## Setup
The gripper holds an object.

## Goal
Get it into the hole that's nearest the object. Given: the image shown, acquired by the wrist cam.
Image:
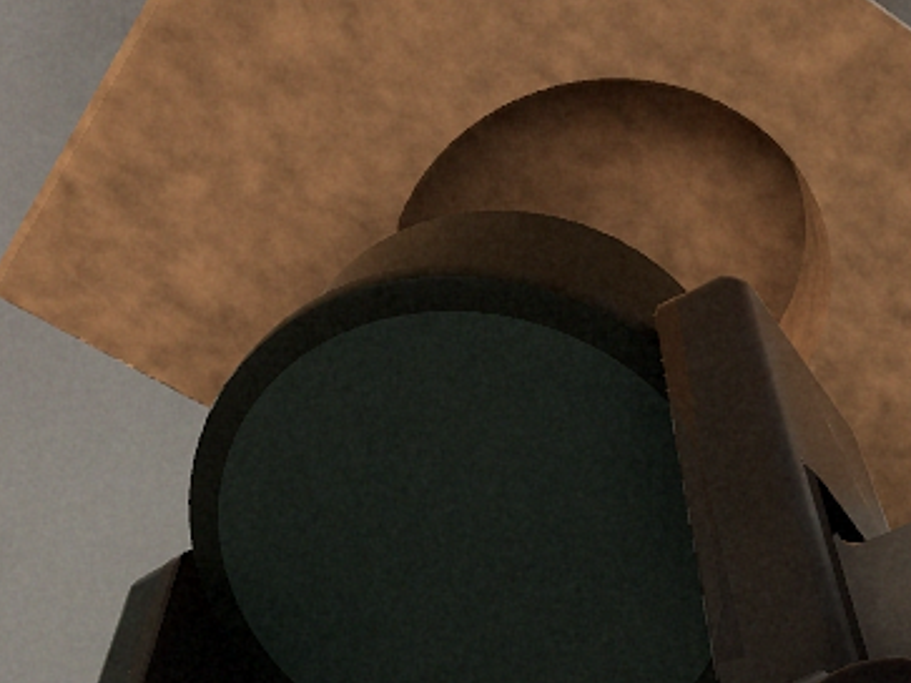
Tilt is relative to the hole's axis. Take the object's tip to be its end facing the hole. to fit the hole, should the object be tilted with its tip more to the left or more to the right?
left
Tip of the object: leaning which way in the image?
Right
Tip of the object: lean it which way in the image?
Left
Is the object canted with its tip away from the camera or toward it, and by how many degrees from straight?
Tip away from the camera, 3.7°
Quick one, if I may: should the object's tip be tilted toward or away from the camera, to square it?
Toward
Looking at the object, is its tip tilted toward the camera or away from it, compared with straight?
away
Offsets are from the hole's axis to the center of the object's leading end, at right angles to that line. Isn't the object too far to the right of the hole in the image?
No
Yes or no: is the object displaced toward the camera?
No
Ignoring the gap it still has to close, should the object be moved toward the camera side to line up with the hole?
Yes
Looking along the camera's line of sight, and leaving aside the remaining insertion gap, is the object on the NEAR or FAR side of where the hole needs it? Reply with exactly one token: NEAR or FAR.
FAR
